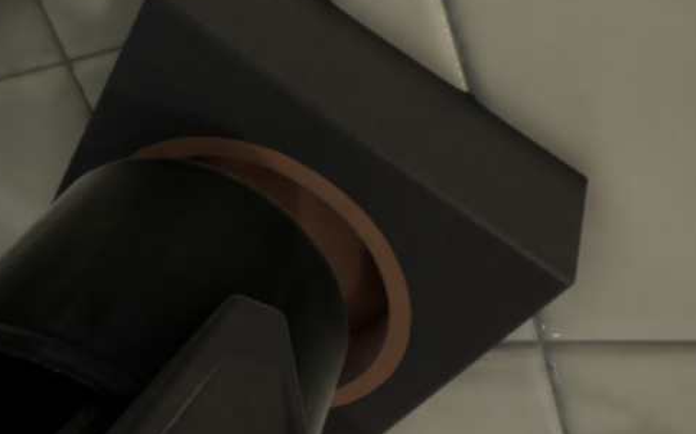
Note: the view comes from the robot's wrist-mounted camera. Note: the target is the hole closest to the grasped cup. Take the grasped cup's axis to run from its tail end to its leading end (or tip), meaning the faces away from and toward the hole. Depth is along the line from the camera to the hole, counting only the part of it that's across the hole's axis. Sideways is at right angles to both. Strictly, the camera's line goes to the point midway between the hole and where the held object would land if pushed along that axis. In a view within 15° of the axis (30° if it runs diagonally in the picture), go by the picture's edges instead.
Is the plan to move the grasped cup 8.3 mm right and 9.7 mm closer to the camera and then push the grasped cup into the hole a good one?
Not yet. That move goes the wrong way. Move the grasped cup 8.3 mm right and 9.7 mm farther from the camera. Then slide it straight in.
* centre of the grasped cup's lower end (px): (198, 283)
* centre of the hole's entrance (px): (240, 285)
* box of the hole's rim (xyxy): [110, 156, 389, 396]
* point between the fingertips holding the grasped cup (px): (230, 313)
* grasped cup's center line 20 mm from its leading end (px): (159, 343)
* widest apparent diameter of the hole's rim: 303 px
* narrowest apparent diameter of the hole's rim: 210 px
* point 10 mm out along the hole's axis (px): (223, 311)
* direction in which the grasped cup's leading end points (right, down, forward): [0.39, -0.51, 0.76]
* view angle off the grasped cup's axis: 47°
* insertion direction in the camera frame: [0.41, -0.50, 0.76]
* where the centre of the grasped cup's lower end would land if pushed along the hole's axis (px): (227, 242)
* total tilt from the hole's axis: 1°
